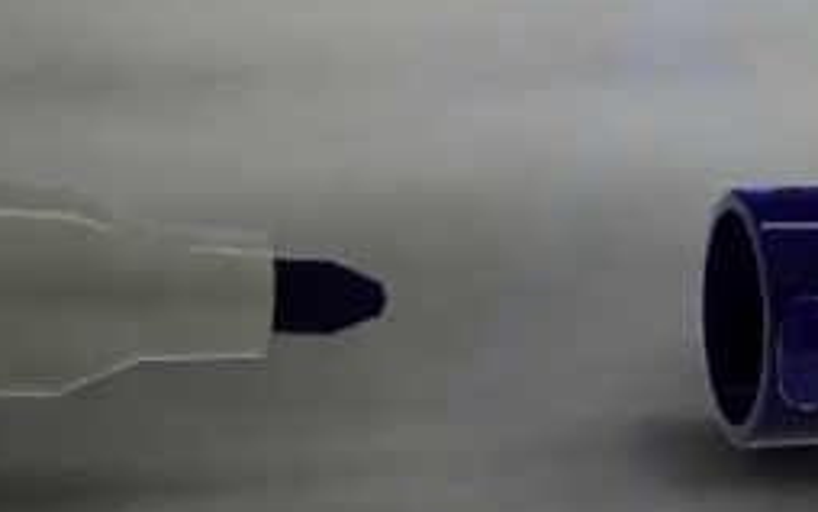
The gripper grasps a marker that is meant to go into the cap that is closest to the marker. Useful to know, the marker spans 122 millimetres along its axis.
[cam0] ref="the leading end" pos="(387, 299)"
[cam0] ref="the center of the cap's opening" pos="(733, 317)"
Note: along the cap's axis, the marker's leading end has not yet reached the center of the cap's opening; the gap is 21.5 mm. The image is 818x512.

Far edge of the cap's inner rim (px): (703, 318)
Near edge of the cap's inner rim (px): (764, 317)
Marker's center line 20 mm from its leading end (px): (47, 288)
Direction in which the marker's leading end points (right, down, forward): [0.93, 0.03, 0.35]
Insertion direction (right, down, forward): [0.94, -0.04, 0.35]
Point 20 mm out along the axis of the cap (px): (409, 328)
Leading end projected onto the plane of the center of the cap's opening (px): (737, 288)
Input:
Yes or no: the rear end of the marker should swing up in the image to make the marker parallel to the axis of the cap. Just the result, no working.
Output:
No
